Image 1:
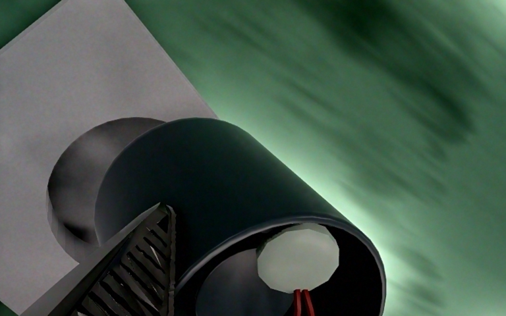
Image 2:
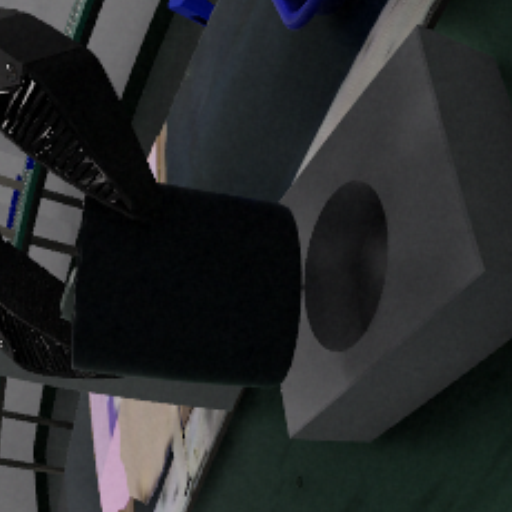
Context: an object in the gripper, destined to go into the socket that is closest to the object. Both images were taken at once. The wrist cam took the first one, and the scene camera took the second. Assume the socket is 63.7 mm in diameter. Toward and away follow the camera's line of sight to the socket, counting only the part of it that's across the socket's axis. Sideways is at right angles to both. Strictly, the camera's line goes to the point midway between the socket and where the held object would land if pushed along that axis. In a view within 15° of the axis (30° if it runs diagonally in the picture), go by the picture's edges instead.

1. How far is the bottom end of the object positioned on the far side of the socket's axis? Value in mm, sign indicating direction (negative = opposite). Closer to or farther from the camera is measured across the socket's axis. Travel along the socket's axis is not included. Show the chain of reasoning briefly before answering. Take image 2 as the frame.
Image 2: leading end at [277, 295], socket at [341, 265]
Image 1: leading end at [187, 202], socket at [136, 200]
Let g be the gap along the axis, d the offset away from image 2's camera, and s the offset downward in image 2
s ≈ 14.8 mm
In image 2 it looks 20.1 mm out along the axis: 0.89 g + 0.47 d - 0.01 s = 20.1
In image 1 it looks 6.9 mm out along the axis: 0.36 g + 0.91 d + 0.2 s = 6.9
Solving: g = 25.9 mm, d = -5.9 mm
Final answer: -5.9
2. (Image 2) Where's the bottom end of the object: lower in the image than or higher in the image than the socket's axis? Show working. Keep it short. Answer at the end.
Leading end at [277, 295], socket at [341, 265]
Gap along the axis ≈ 26.0 mm
Pushed straight in, it lands at [343, 306]
Its miss has a component of 40.7 px down in the image
Scale that way ≈ 2.74 px/mm
Offset = 40.7 / 2.74 = 14.9 mm
Final answer: Lower
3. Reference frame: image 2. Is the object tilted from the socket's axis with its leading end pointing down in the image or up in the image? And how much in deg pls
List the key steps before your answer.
Leading end at [277, 295]
50 mm back along its center line: [133, 277]
If it were straight, that would be at [137, 266]
The difference has a component of 12.3 px down in the image
At about 3.17 px/mm, that's 12.3 / 3.17 = 3.9 mm
Its back end leans asin(3.9 / 50) = 4° that way, so its leading end points up in the image
Final answer: Up, 4°
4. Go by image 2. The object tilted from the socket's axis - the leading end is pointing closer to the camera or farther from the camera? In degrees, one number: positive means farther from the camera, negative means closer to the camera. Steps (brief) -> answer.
If it were straight, the object would be seen about 67° from end-on
It's seen about 75° from end-on
Its back end leans 75 - 67 = 8° farther from the camera, so its leading end points closer to the camera
Final answer: -8
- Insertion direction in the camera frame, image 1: [-0.32, -0.26, 0.91]
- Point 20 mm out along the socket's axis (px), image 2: [293, 255]
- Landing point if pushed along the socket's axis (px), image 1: [173, 179]
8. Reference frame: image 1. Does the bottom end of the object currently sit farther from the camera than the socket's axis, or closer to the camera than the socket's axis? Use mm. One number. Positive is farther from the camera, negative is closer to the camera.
-0.8
